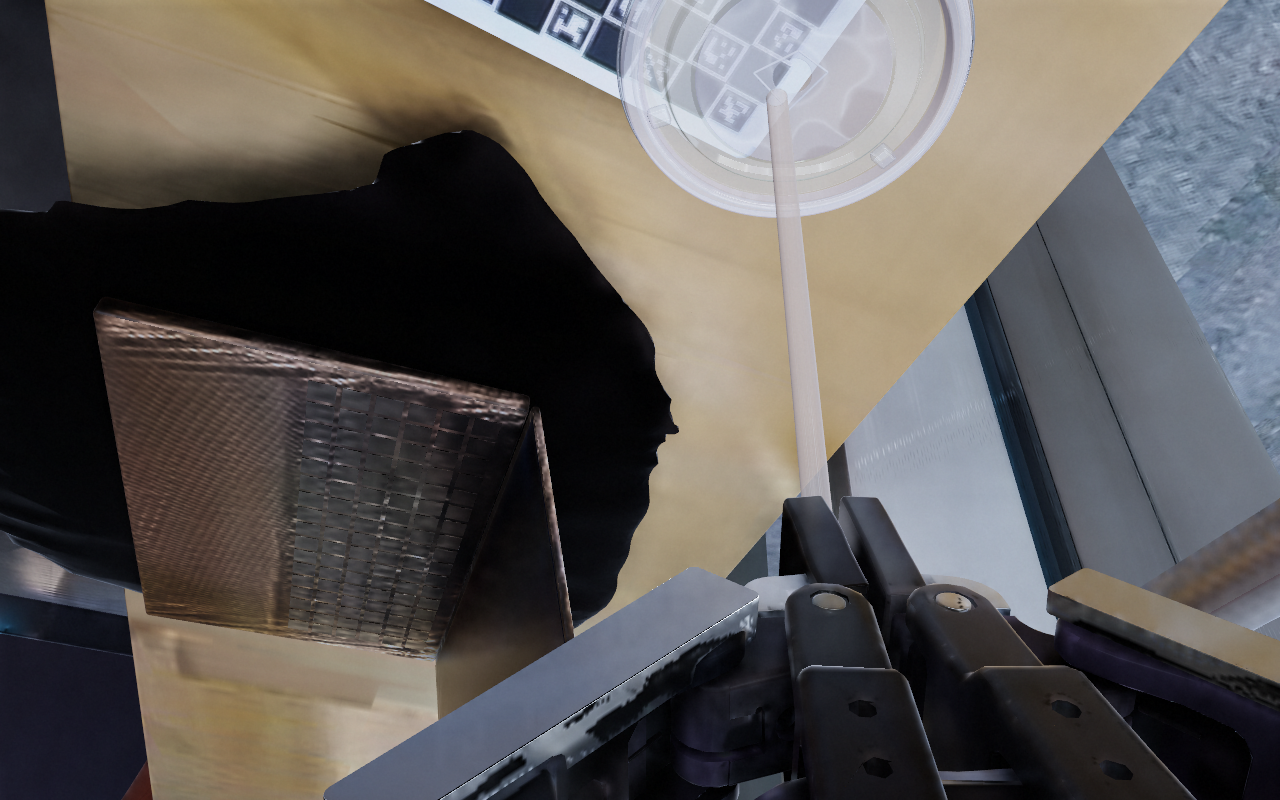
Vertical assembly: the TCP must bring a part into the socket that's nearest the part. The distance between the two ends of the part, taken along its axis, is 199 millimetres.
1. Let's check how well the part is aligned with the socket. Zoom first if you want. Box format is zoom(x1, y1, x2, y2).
zoom(640, 0, 860, 220)
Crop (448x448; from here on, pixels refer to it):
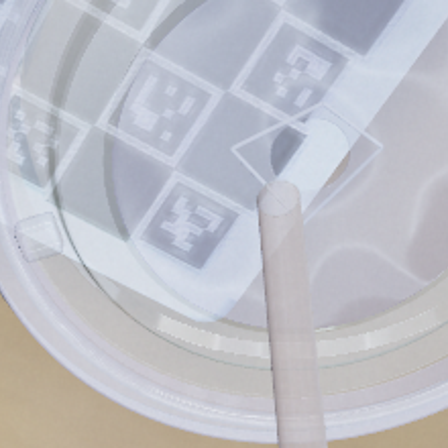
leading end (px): [278, 197]
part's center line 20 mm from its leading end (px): [288, 298]
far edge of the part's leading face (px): [280, 215]
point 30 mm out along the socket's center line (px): [319, 281]
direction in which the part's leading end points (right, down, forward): [0.02, -0.84, 0.55]
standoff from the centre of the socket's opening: 15.1 mm
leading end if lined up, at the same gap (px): [310, 220]
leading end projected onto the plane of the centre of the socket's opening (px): [271, 141]
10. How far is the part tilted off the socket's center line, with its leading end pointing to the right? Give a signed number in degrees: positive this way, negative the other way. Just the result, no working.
1.2
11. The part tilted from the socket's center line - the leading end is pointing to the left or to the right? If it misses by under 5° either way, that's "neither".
neither
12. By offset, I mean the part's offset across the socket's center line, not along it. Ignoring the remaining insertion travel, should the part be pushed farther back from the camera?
Yes.
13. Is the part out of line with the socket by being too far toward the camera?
Yes
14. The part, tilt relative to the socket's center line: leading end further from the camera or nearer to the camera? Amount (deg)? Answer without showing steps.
8.5° nearer
